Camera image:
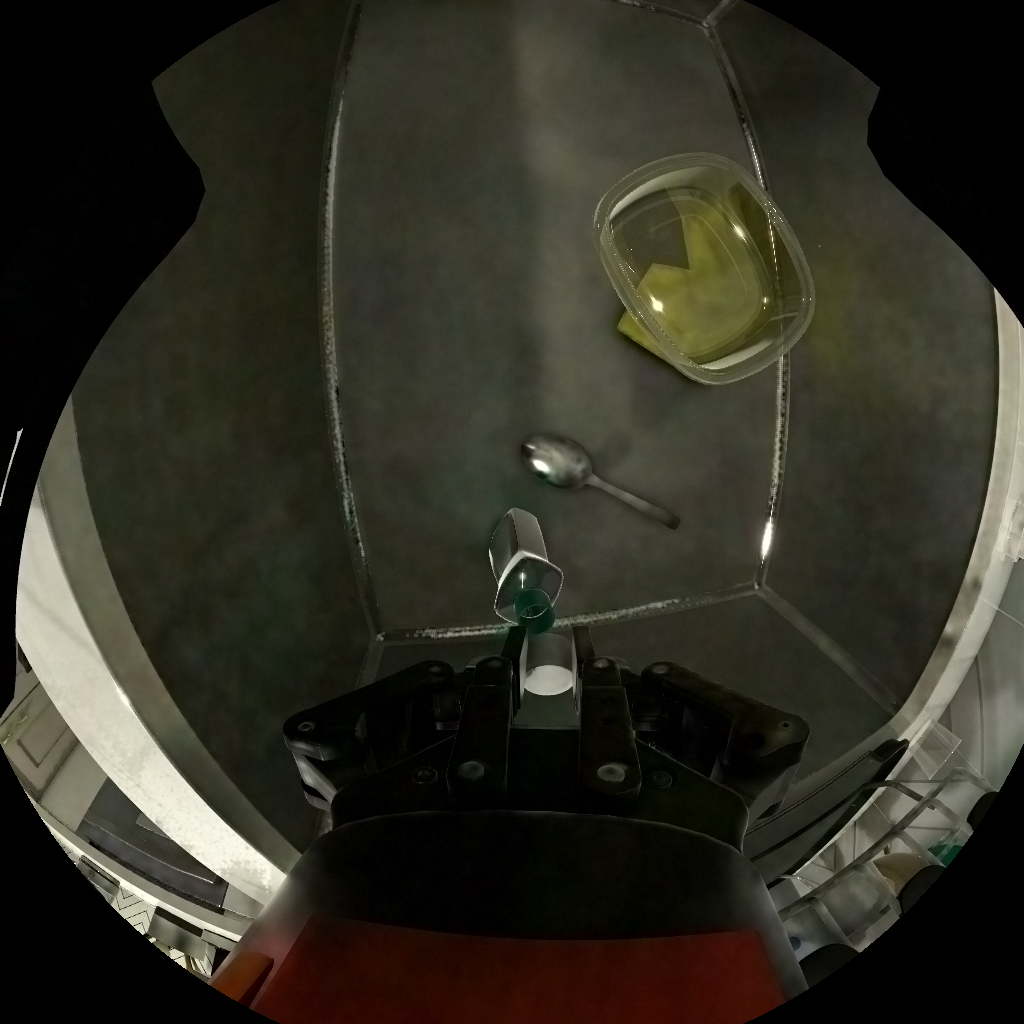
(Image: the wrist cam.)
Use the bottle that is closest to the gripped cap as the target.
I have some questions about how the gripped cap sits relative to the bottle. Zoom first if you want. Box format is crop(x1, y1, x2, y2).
crop(460, 570, 600, 710)
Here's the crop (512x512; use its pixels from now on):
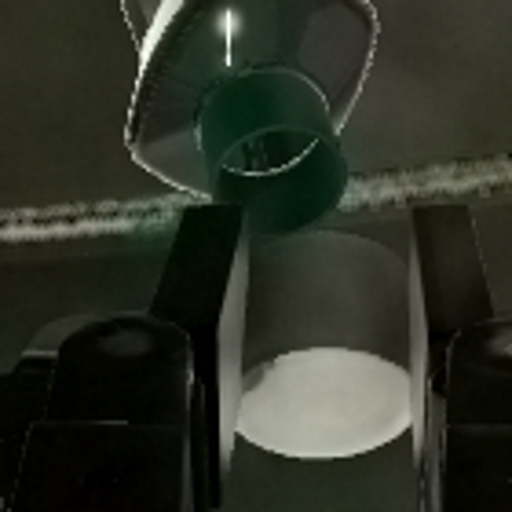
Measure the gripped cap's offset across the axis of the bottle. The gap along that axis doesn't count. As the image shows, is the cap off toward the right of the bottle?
Yes
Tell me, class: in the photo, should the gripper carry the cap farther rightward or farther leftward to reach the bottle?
It should carry it farther leftward.
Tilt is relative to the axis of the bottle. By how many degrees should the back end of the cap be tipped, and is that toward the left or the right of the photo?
11°, toward the right.
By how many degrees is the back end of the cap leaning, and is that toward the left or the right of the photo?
11°, toward the left.
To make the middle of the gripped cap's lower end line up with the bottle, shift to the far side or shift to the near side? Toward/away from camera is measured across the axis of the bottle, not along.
far side
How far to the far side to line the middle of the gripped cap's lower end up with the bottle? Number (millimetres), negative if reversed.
4
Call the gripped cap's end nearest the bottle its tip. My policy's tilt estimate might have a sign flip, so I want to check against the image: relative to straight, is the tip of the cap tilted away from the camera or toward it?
The tip is tilted toward the camera.
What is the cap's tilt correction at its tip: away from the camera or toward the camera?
The tip needs 9° away from the camera.
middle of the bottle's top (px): (279, 183)
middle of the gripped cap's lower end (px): (319, 292)
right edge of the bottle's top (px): (346, 163)
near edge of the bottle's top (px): (263, 127)
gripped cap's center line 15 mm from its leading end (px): (322, 387)
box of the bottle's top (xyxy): [211, 125, 347, 237]
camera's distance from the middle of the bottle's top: 20.8 cm
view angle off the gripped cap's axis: 50°
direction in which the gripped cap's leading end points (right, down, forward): [0.04, -0.49, 0.87]
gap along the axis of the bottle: 31 mm
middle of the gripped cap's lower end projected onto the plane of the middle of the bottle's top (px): (279, 158)
